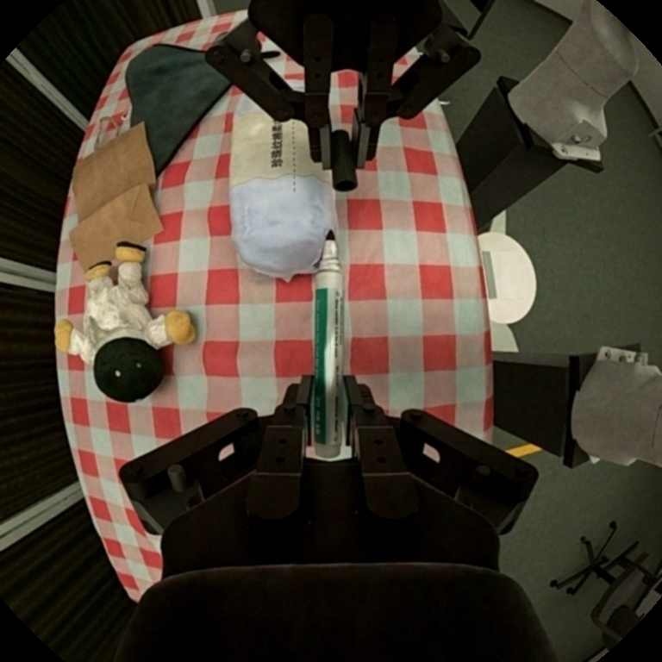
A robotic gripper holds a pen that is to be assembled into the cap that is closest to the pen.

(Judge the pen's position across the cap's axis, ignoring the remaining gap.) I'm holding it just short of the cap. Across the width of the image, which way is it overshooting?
To the left.

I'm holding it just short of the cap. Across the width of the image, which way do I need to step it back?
To the right.

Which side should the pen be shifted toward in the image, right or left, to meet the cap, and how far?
Right, 11.2 mm

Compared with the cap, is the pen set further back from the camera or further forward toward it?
Further forward

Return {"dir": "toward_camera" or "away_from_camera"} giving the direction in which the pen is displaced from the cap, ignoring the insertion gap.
{"dir": "toward_camera"}

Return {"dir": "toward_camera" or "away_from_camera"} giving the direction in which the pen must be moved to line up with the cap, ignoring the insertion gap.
{"dir": "away_from_camera"}

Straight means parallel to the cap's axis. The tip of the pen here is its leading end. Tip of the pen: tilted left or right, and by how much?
Right by 5.1°
